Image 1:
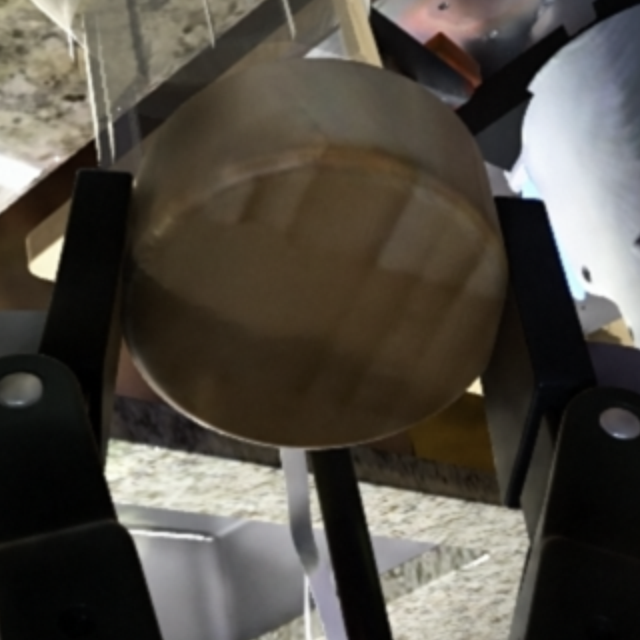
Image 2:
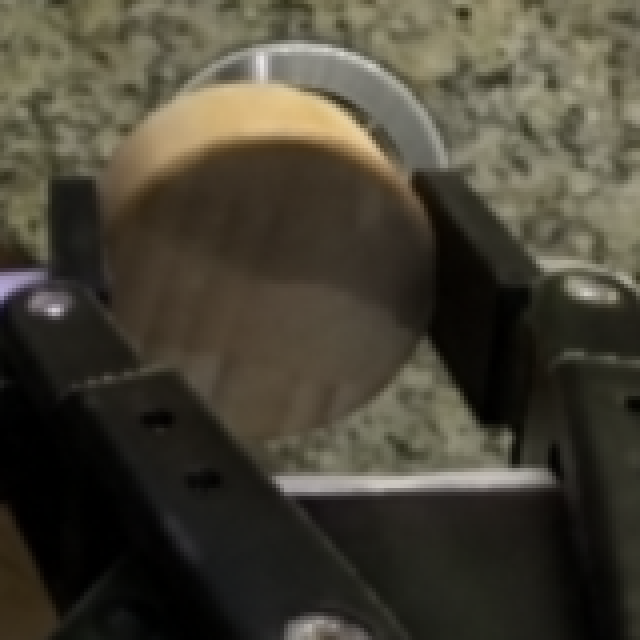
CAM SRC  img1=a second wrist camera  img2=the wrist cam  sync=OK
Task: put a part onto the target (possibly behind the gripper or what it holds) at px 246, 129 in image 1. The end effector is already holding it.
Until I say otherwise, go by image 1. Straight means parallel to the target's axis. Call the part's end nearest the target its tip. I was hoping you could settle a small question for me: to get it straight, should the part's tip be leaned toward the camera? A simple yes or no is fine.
Yes
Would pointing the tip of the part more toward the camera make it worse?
No
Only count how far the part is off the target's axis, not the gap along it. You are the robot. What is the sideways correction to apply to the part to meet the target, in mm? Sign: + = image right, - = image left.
-6.9 mm
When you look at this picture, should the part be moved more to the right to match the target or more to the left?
left
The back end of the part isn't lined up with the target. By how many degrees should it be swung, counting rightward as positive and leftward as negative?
+8.0°
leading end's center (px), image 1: (314, 206)
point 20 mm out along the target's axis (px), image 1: (272, 246)
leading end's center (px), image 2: (240, 229)
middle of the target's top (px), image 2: (285, 214)
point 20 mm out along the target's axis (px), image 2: (283, 223)
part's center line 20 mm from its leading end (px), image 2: (264, 286)
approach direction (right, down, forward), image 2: [0.19, -0.01, 0.98]
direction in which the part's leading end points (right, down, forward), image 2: [-0.04, -0.33, 0.94]
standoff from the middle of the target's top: 15.3 mm
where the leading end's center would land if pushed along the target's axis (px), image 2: (246, 221)
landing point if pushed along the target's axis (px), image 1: (292, 120)
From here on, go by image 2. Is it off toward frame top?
No
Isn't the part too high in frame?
No
